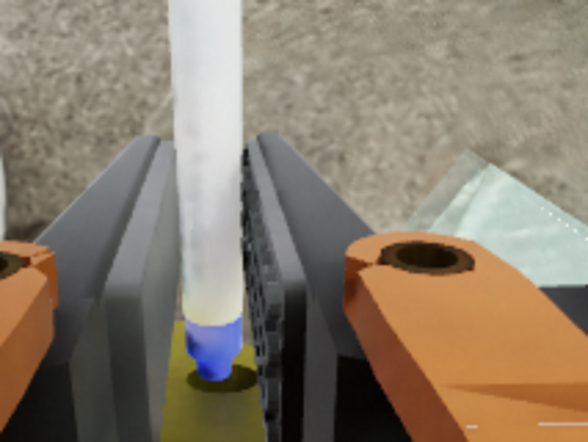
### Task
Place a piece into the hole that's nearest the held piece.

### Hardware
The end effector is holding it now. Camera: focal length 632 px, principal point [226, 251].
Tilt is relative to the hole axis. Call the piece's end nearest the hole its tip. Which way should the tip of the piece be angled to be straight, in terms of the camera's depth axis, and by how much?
Toward the camera, 11.9°
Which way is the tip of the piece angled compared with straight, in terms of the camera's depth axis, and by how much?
Away from the camera, 11.9°
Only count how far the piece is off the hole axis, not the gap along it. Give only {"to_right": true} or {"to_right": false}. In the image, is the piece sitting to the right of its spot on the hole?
{"to_right": false}
